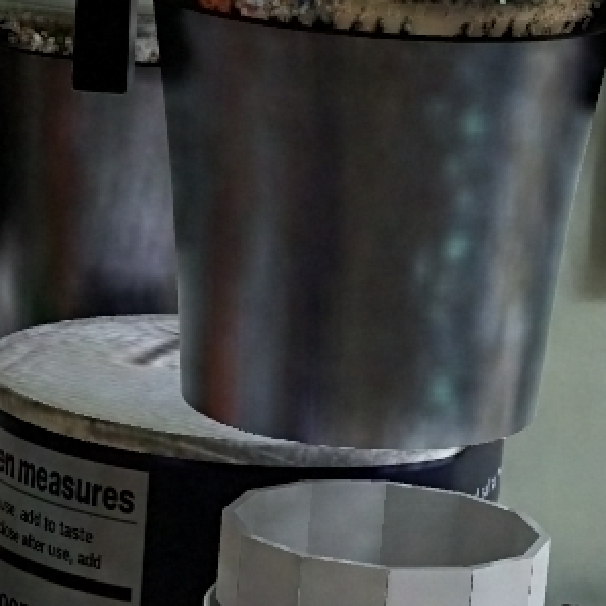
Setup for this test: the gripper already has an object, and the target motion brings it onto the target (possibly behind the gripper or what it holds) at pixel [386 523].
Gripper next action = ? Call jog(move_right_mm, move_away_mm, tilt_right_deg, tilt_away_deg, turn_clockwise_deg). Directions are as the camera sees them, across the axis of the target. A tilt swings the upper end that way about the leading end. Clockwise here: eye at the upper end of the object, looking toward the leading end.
jog(5.2, -5.5, 1, 2, 0)
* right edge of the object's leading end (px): (536, 413)
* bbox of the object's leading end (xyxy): [180, 355, 536, 451]
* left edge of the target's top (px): (223, 508)
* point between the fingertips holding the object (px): (373, 153)
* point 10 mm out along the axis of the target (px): (393, 451)
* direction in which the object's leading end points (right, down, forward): [-0.07, 0.96, 0.27]
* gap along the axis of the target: 15.1 mm
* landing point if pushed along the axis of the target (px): (349, 508)
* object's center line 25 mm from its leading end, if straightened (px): (374, 218)
